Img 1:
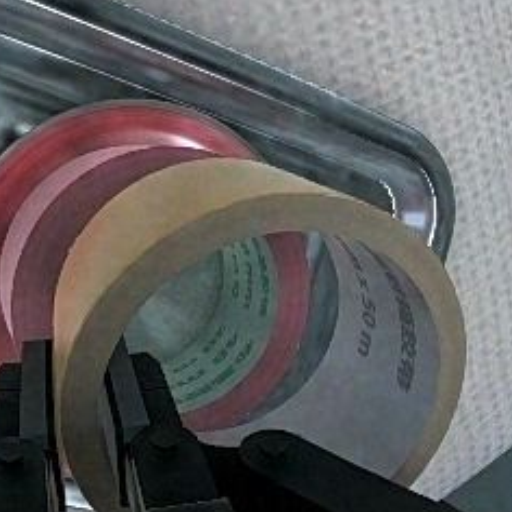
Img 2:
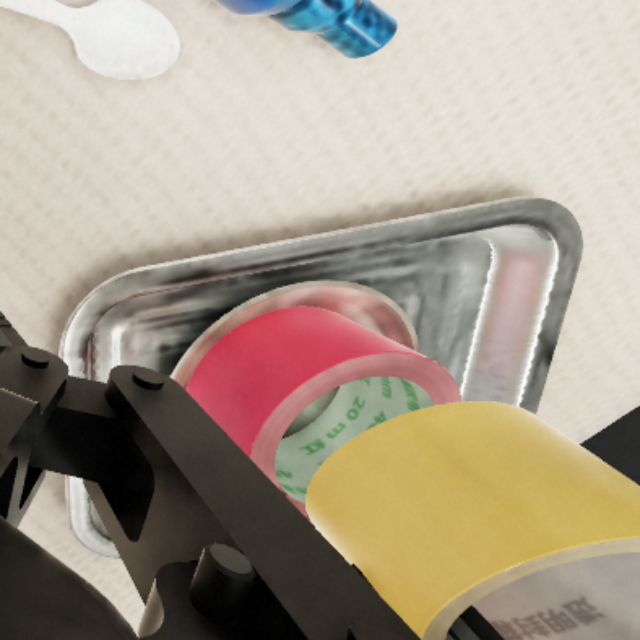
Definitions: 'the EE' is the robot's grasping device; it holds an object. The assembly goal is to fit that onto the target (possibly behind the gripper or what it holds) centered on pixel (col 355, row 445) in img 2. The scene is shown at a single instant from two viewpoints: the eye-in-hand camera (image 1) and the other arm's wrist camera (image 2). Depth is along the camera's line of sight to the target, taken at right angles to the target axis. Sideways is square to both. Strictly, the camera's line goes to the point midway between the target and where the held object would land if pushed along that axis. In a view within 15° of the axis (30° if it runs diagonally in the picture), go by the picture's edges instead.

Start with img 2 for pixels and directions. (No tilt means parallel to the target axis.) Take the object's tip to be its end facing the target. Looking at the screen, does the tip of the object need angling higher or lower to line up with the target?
Lower
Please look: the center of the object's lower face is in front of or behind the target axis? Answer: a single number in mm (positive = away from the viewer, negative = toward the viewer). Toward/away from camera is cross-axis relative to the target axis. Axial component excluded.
0
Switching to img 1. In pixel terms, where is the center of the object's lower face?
(216, 316)
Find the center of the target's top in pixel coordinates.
(172, 305)
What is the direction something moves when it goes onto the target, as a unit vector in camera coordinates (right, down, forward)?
[-0.34, 0.05, 0.94]
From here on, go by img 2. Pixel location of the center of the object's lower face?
(421, 478)
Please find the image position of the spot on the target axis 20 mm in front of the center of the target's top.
(399, 475)
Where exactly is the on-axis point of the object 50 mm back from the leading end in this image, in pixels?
(553, 599)
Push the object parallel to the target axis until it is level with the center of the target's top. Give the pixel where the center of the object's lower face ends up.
(363, 438)
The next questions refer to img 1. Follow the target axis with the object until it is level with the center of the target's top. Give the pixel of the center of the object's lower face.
(184, 298)
